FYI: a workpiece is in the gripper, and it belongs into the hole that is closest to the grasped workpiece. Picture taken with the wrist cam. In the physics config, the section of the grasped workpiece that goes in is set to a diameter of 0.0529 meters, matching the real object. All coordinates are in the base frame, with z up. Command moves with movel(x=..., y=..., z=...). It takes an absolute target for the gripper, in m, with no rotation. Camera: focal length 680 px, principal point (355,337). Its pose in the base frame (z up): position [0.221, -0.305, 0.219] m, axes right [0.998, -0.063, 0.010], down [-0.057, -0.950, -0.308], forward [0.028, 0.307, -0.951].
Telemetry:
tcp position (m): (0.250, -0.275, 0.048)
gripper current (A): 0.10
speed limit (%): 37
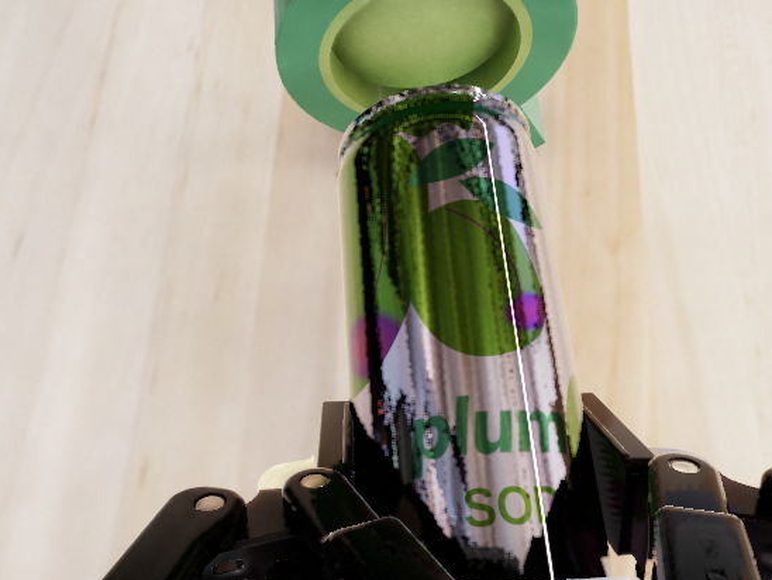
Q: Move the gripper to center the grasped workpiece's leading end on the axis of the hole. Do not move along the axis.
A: movel(x=0.251, y=-0.275, z=0.048)
